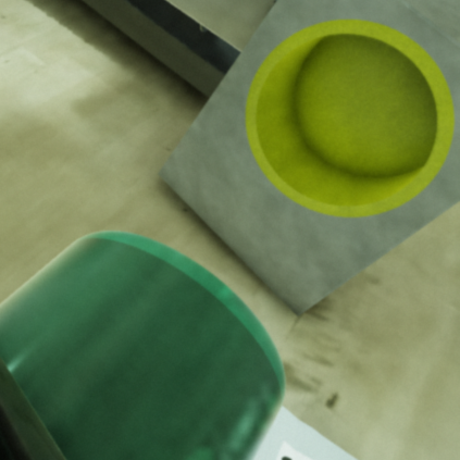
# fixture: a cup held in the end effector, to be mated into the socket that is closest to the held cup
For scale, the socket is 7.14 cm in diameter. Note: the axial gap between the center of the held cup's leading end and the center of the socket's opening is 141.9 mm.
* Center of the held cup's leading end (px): [169, 324]
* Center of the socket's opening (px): [336, 124]
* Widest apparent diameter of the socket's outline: 181 px
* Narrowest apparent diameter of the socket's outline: 171 px
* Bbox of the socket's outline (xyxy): [256, 34, 437, 205]
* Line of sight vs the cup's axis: 63 deg
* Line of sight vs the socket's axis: 28 deg
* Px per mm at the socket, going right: 2.5
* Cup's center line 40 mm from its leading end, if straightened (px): [58, 412]
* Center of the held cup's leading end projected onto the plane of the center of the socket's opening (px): [388, 147]
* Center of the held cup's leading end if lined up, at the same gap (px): [106, 278]

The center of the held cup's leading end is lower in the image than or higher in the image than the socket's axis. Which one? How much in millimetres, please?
Lower, 2.4 mm

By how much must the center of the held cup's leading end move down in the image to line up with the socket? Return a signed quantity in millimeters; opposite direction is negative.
-2.4

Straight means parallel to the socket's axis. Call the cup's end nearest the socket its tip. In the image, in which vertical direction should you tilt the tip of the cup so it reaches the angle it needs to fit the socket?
Down

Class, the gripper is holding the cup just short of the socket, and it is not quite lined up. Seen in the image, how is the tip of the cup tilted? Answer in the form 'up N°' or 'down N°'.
up 15°
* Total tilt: 16 deg
